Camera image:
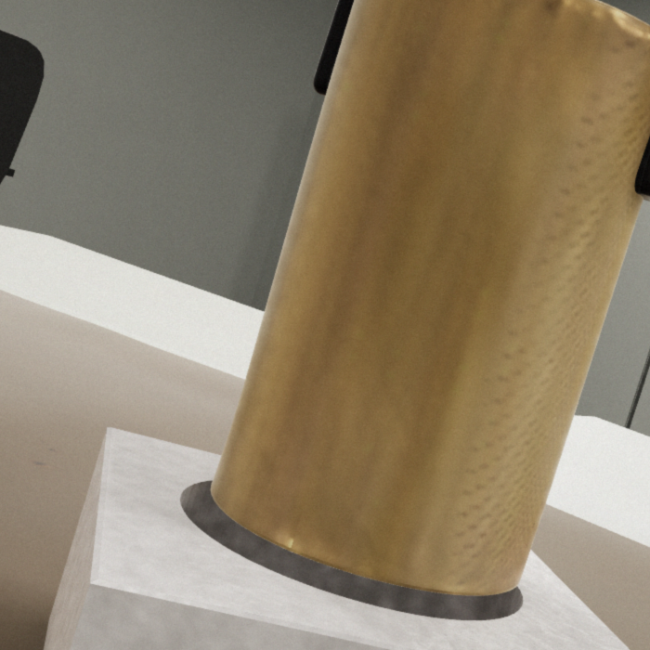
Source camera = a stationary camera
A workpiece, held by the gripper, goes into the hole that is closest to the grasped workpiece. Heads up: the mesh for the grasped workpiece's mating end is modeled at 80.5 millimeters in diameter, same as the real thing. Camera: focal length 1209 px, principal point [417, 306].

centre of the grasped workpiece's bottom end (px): [364, 531]
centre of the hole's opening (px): [353, 543]
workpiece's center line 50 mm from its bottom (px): [425, 339]
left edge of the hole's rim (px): [181, 488]
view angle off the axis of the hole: 75 deg
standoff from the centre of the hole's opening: 1.5 mm
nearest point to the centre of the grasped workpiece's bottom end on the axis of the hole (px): [355, 537]
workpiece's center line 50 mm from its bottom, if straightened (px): [425, 339]
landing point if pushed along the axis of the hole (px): [363, 537]
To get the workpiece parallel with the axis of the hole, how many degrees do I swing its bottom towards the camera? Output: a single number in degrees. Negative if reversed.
1
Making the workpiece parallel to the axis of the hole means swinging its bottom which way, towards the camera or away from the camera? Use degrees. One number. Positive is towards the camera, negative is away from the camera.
1
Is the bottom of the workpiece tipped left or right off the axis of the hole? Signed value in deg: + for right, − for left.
0
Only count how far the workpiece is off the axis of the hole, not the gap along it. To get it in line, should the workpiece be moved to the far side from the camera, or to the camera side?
To the camera side, 8.0 mm.
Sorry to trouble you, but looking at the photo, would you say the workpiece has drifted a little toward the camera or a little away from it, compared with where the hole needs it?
away
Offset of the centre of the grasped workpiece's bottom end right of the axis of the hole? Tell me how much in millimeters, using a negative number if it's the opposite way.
1.9
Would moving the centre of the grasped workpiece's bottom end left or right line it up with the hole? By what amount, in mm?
left, 1.9 mm
